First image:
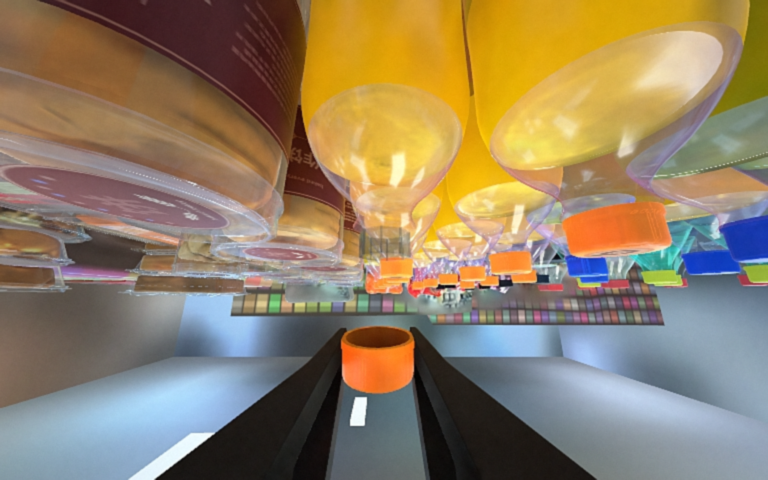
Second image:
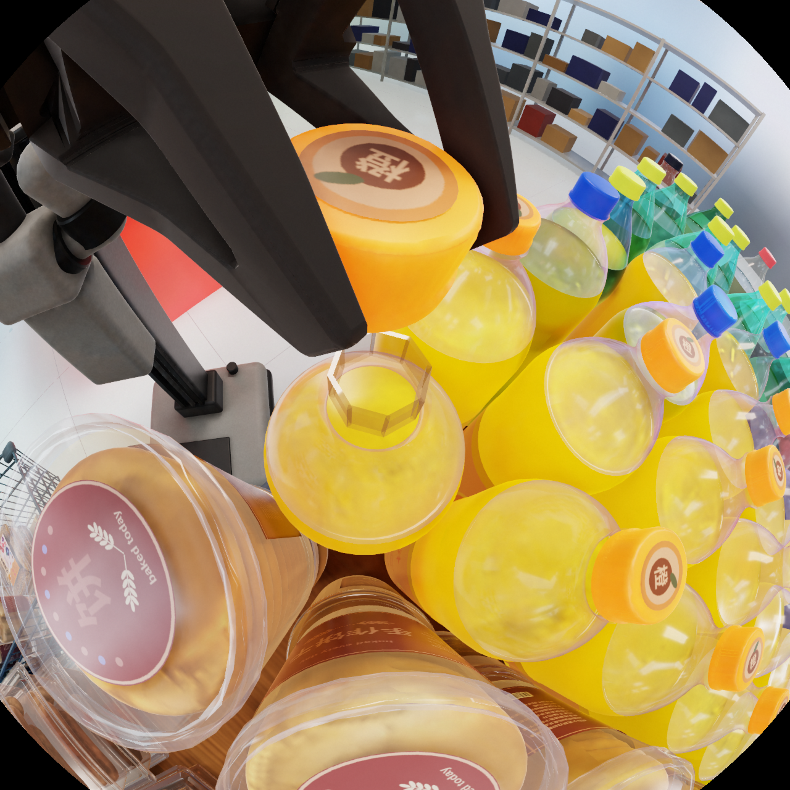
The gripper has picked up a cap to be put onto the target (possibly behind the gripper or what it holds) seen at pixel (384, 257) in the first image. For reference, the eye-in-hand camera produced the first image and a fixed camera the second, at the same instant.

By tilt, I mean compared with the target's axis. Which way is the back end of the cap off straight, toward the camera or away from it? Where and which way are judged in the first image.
Away from the camera, by 8°.
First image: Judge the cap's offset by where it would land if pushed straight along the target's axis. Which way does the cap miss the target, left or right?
left
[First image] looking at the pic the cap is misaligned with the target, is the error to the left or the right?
to the left
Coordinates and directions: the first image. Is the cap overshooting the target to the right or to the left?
left
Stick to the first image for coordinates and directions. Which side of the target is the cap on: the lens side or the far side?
the lens side
